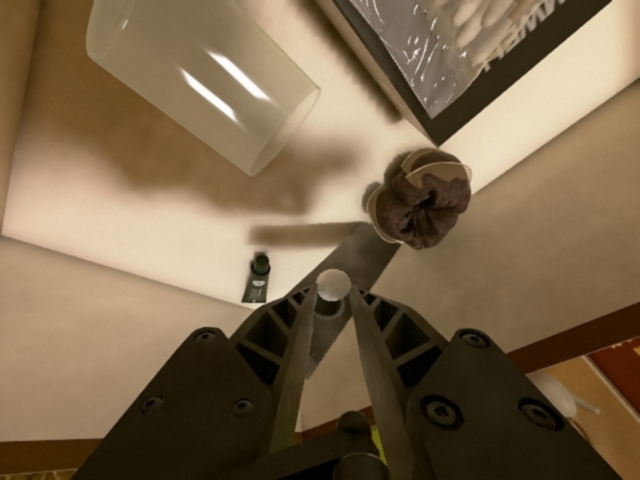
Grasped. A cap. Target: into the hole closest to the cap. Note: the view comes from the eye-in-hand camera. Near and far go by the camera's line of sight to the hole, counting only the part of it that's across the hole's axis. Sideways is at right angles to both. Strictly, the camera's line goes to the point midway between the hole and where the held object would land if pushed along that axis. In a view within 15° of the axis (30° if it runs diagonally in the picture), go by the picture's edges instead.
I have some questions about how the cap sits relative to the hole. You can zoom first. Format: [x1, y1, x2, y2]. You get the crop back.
[270, 230, 380, 340]
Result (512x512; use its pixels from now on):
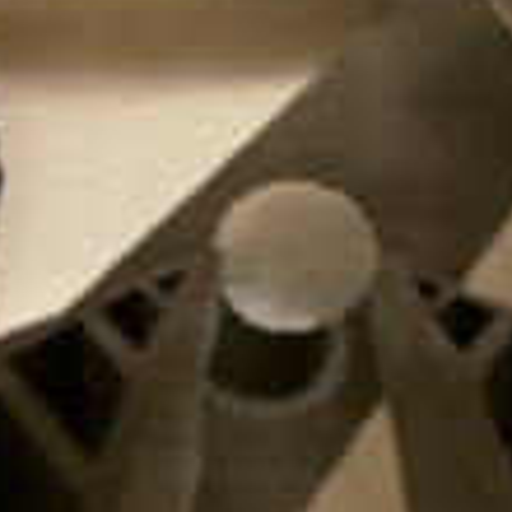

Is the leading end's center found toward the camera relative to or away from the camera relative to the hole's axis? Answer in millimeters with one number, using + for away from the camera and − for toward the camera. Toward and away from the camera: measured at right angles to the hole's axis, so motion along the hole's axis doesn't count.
0.3

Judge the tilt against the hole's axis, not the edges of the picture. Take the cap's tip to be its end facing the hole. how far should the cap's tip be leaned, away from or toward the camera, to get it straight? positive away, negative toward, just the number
-34°

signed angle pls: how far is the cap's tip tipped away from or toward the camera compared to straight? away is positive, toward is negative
+34°
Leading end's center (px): [283, 256]
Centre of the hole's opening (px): [253, 326]
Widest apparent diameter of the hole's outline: 166 px
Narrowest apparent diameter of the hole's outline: 133 px
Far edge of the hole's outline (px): [281, 270]
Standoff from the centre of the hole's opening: 12.6 mm
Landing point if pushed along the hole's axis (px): [250, 322]
